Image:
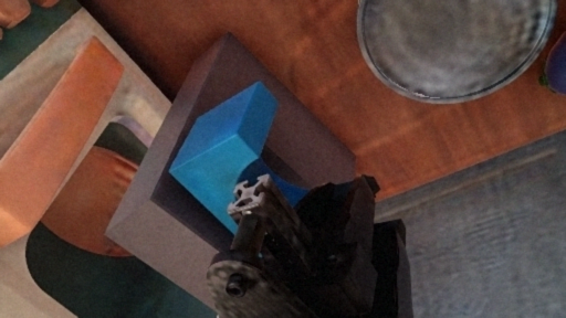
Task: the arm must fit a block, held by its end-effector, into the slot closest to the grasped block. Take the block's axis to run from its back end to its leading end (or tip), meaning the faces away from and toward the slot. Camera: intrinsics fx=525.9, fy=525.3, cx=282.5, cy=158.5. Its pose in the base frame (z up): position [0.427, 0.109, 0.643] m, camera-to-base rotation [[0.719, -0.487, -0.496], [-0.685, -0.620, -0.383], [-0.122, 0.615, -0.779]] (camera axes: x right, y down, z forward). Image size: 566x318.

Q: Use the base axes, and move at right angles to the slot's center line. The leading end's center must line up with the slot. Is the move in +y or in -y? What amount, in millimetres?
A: -y, 15.5 mm
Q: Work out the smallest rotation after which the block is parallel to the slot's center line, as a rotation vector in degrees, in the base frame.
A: [0, 5, 6]
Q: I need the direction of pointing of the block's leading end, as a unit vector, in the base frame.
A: [-0.99, 0.10, -0.08]
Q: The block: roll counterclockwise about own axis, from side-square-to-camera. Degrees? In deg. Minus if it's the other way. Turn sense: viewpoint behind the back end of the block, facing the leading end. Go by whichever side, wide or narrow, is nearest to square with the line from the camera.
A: 32
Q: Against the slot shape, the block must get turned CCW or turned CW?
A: CCW
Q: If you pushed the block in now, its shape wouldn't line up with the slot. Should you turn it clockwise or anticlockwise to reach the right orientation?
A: Turn it anticlockwise.
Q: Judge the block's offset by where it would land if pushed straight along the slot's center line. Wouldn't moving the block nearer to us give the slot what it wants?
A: No
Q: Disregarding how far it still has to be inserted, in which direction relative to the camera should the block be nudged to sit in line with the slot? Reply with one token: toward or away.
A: away
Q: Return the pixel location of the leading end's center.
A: (242, 202)
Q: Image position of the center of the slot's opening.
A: (274, 180)
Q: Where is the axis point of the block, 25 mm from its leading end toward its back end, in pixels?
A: (299, 177)
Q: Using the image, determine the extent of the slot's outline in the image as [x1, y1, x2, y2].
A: [208, 109, 327, 252]
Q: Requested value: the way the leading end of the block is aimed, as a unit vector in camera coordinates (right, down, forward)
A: [-0.77, 0.37, 0.52]
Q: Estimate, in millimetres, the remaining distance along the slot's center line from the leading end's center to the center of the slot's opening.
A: 4.8 mm
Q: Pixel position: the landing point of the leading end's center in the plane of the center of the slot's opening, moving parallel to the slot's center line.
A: (232, 208)
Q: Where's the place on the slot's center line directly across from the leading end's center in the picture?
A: (283, 175)
